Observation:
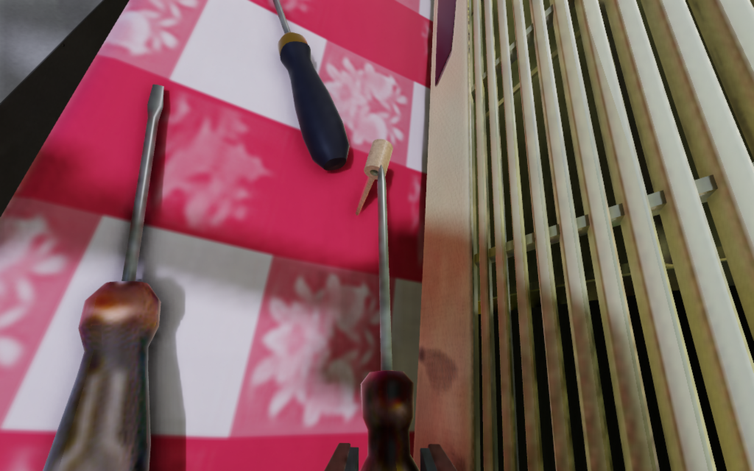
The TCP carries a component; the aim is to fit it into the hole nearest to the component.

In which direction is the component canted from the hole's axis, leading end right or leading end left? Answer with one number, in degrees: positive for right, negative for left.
-14
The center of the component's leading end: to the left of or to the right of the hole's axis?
right
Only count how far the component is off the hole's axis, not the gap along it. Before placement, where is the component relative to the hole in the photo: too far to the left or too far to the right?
It's too far to the right.
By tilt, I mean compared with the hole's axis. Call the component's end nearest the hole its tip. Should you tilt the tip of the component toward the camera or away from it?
toward
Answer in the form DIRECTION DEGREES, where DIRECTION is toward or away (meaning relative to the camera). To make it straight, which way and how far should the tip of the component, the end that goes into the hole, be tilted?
toward 3
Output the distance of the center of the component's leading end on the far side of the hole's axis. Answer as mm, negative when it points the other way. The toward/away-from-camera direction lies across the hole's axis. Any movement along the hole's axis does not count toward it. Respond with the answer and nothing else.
-9.0
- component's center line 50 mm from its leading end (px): (383, 249)
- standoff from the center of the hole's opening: 0.2 mm
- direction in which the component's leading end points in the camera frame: [-0.02, -0.90, 0.43]
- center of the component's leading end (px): (381, 164)
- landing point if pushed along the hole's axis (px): (381, 164)
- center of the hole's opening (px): (374, 172)
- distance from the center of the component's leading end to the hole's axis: 9.3 mm
